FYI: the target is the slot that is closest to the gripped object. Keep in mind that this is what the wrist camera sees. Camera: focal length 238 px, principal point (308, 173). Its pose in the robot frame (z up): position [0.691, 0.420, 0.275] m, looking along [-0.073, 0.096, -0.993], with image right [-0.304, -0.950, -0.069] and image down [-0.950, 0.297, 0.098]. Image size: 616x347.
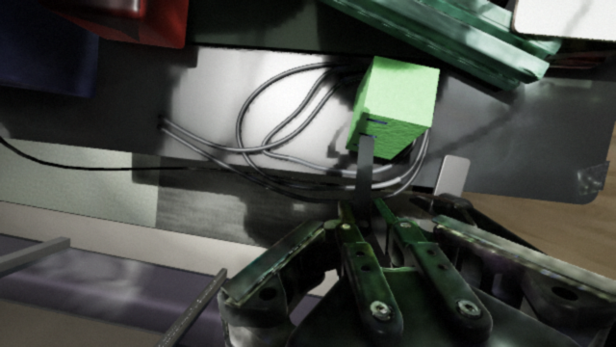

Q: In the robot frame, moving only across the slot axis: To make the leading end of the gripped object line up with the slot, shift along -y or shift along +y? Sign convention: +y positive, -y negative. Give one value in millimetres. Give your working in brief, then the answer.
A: Move right ≈ -0.1 mm, along [-0.47, -0.87, 0.16]
Move to the far side ≈ -0.5 mm, along [-0.36, 0.02, -0.93]
y: -0.1 × -0.87 + -0.5 × 0.02 = 0.1 mm
=> 0.1
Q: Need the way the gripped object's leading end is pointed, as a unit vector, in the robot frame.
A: [0.79, -0.40, -0.46]
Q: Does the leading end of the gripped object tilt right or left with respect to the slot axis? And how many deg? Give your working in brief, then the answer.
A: Leading end at (367, 136)
50 mm back along its center line: (361, 193)
If it were straight, that would be at (355, 194)
The difference has a component of 6.2 px right
At about 1.34 px/mm, that's 6.2 / 1.34 = 4.6 mm
Its tail end leans asin(4.6 / 50) = 5° that way, so its leading end points left
=> 5° left
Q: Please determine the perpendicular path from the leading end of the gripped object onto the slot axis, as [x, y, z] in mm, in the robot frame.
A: [0.2, 0.1, 0.5]
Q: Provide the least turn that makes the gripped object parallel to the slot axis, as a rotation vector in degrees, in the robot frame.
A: [-6, -7, -4]
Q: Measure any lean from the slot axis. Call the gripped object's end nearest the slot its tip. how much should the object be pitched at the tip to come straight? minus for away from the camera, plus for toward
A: +8°
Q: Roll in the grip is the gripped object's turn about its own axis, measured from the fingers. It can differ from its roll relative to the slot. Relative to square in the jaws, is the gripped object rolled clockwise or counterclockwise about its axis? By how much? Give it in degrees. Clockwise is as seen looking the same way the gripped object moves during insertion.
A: Hard to tell from this view: probably between 34° clockwise and 4° clockwise. A closer look or another angle would help.
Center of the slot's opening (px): (367, 135)
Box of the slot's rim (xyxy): [358, 132, 376, 137]
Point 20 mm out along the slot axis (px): (362, 157)
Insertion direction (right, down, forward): [0.24, -0.95, 0.21]
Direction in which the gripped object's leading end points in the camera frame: [0.17, -0.92, 0.36]
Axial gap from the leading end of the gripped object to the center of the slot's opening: 0.9 mm
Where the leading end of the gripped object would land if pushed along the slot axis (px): (367, 135)
